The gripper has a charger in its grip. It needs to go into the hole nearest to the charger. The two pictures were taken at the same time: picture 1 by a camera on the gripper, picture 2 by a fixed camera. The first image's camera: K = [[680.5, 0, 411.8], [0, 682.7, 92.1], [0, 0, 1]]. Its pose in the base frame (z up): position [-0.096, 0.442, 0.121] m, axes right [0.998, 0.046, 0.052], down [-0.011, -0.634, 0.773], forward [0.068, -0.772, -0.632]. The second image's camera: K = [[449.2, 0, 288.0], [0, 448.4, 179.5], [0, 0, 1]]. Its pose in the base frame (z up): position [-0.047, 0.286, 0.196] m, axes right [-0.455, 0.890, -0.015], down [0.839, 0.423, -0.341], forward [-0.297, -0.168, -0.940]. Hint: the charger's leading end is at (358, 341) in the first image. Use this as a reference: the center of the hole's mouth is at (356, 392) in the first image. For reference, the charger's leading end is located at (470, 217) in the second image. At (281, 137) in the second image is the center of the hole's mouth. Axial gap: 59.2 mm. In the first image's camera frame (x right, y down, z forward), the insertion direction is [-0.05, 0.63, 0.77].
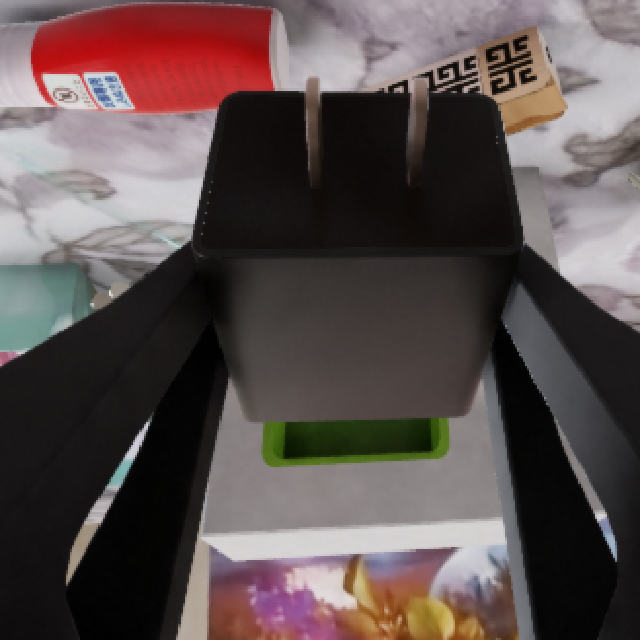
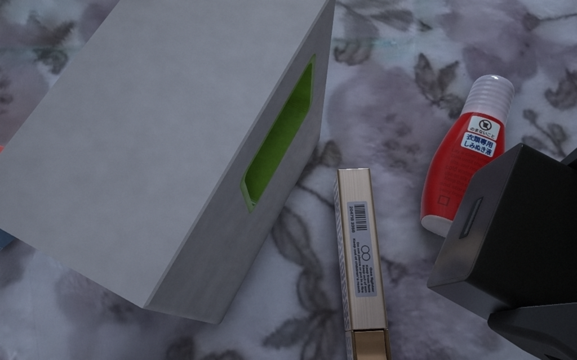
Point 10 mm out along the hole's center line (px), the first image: (355, 380)
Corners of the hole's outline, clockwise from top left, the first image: (278, 338), (432, 332), (441, 451), (270, 459)
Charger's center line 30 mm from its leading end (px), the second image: (571, 271)
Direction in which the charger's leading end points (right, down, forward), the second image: [-0.88, -0.48, 0.07]
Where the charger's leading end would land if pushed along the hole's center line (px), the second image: (278, 129)
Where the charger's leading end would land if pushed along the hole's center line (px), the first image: (362, 424)
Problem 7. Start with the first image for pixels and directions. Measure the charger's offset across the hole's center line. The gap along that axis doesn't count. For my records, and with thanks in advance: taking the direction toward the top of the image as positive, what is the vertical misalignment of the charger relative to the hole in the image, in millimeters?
-7.8 mm
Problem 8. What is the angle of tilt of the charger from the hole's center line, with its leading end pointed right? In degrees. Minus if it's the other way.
-1
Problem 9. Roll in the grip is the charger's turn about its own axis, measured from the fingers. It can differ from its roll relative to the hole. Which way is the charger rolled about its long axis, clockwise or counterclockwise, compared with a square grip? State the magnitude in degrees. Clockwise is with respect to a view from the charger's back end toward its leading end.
Counterclockwise, 1 deg
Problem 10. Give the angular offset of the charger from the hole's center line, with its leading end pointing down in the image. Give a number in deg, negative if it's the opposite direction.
+6
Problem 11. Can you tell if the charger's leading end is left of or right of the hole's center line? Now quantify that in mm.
Right, 1.8 mm
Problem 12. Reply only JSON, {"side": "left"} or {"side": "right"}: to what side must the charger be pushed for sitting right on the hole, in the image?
{"side": "left"}
